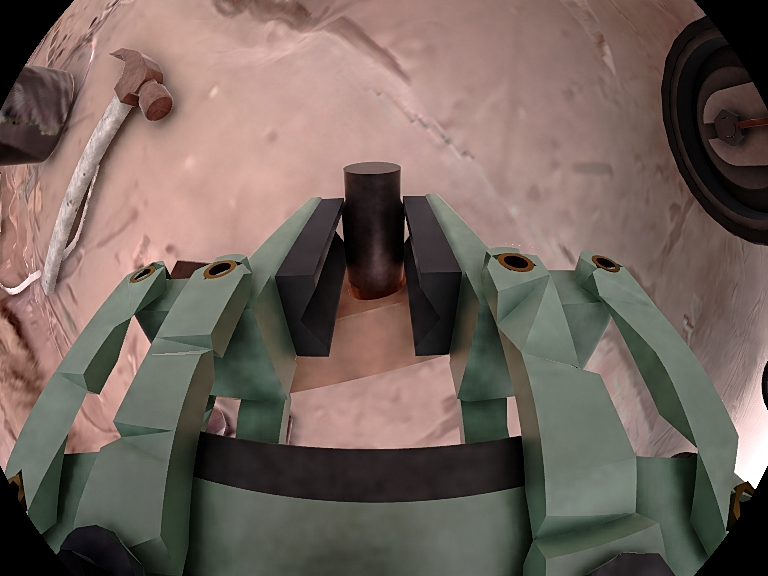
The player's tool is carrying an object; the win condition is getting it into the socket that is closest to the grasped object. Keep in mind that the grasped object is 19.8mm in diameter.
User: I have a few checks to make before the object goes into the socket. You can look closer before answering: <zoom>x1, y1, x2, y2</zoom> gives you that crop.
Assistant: <zoom>280, 180, 470, 370</zoom>
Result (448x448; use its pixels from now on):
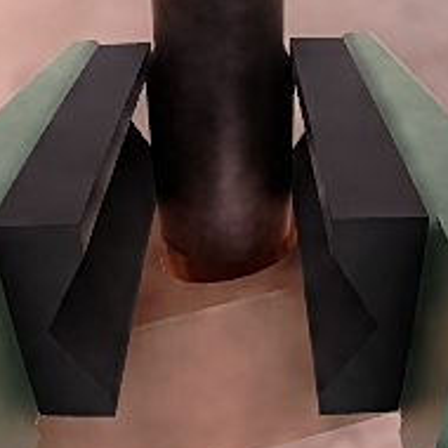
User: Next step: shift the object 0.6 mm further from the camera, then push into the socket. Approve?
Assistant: Not yet. That move goes the wrong way. Swing the object's tail end 10° to the left and 10° further from the camera, pivoting on its leading end. Move the object 0.6 mm nearer to the camera. Then push it straight in.
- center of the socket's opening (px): (228, 246)
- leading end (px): (224, 222)
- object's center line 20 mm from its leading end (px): (220, 99)
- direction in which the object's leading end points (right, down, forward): [0.01, 0.81, 0.59]
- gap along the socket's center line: 3.7 mm
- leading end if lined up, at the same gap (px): (223, 224)
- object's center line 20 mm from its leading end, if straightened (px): (193, 96)
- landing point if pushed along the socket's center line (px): (229, 244)
